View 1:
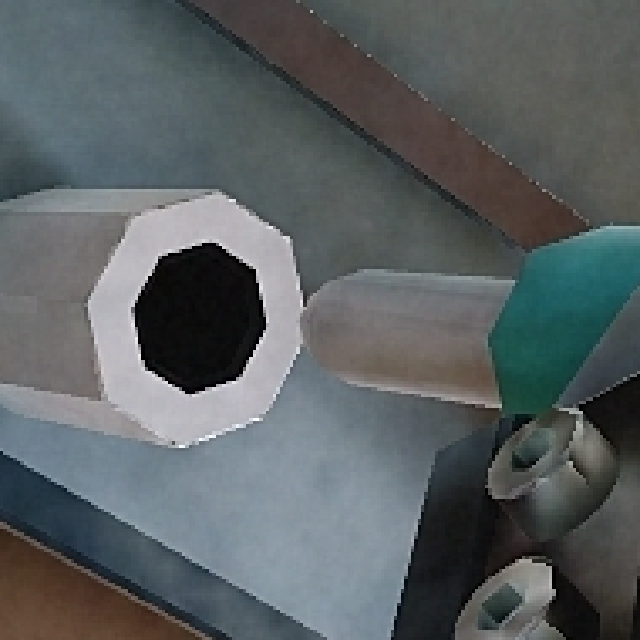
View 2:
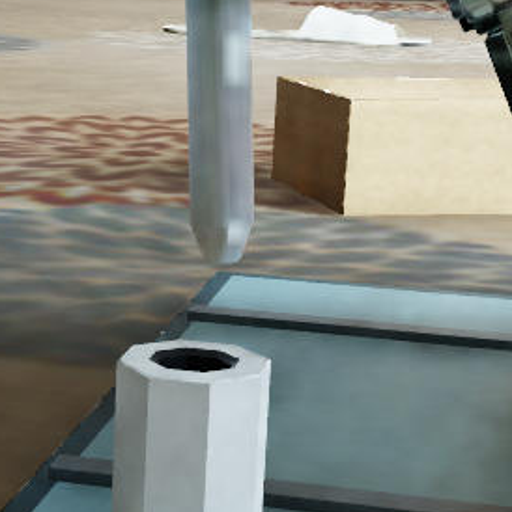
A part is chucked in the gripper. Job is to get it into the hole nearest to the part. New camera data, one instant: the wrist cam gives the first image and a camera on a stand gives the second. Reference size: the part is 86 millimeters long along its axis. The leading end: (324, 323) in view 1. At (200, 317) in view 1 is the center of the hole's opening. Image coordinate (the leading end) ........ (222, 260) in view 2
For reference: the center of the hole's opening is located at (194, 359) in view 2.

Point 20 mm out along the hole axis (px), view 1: (315, 329)
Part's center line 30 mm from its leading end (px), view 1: (511, 343)
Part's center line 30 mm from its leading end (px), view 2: (219, 61)
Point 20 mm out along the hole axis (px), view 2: (200, 230)
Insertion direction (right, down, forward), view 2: [-0.03, 0.98, 0.21]
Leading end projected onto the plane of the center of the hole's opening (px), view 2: (217, 358)
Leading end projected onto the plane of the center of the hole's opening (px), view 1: (237, 314)

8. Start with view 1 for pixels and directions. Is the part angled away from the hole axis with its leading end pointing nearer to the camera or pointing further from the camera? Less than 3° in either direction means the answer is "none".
Further

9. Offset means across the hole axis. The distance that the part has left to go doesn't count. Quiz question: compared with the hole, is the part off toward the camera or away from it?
Away from it

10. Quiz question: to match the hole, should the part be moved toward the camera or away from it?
Toward it
